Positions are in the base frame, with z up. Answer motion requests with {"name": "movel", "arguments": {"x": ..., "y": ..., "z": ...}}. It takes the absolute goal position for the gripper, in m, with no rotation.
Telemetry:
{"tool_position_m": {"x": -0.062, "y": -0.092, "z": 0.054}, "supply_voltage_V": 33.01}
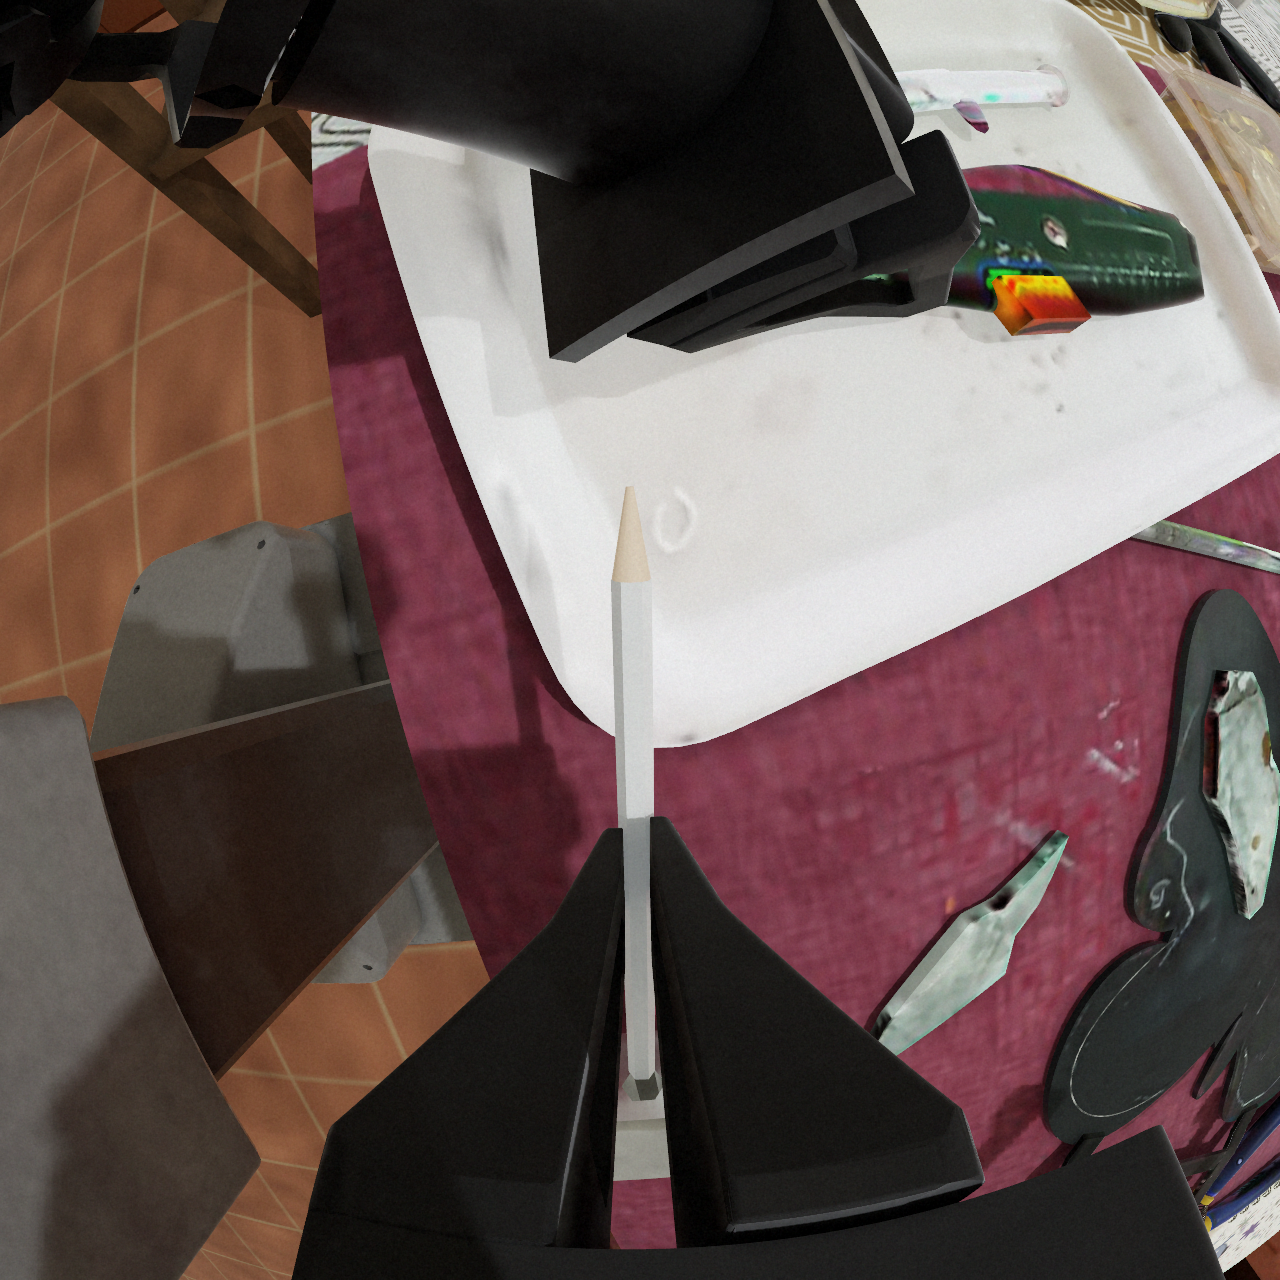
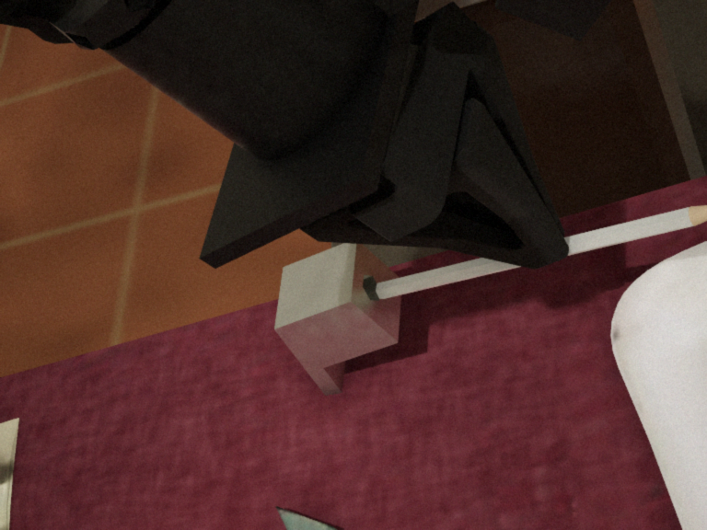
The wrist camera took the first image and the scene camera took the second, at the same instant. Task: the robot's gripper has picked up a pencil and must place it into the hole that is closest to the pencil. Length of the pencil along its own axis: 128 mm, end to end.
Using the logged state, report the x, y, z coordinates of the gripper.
{"x": -0.062, "y": -0.092, "z": 0.054}
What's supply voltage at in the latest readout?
33.01 V
